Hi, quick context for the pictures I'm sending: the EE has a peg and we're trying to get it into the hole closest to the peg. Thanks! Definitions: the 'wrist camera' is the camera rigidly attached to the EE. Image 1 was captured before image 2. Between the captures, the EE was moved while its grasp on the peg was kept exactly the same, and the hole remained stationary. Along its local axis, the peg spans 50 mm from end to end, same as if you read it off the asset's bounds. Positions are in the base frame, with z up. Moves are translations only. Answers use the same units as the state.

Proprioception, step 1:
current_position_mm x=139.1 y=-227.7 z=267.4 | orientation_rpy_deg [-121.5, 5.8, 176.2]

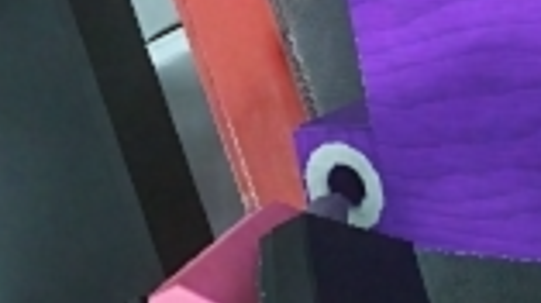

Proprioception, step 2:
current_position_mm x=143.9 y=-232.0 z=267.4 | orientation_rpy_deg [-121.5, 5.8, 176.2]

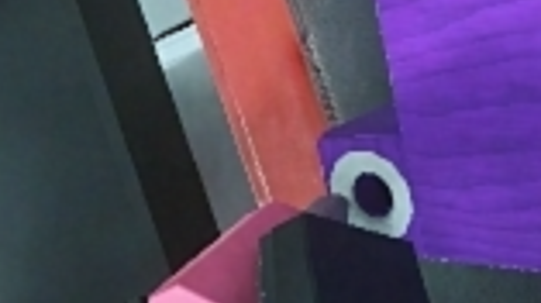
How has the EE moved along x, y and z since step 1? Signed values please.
x=4.8 y=-4.3 z=0.0
